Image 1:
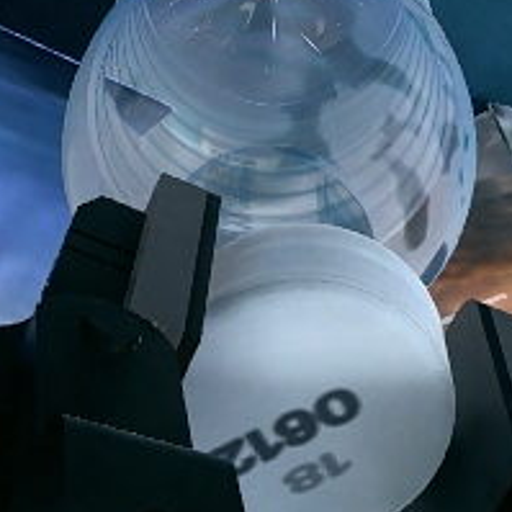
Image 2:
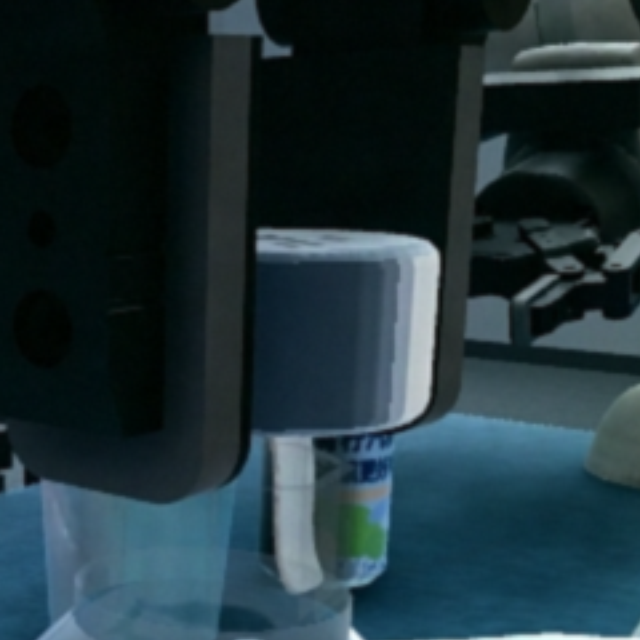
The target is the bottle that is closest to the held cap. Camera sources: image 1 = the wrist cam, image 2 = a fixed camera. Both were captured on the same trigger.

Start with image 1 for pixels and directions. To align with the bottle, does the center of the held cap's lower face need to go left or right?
left
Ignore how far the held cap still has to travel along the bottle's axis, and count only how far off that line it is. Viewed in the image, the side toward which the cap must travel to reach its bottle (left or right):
Left
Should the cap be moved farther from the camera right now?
No
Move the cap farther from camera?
No
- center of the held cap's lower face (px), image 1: [302, 345]
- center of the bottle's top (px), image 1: [265, 303]
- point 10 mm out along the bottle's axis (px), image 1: [265, 345]
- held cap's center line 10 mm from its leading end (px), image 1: [303, 391]
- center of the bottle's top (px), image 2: [214, 460]
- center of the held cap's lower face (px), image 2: [256, 407]
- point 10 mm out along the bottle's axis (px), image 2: [219, 355]
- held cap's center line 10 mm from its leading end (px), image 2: [261, 302]
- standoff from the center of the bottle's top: 4.6 mm
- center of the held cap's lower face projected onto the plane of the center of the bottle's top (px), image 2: [254, 454]
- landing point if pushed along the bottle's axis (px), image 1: [302, 326]
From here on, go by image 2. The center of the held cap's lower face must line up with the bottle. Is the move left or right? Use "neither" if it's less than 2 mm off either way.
left
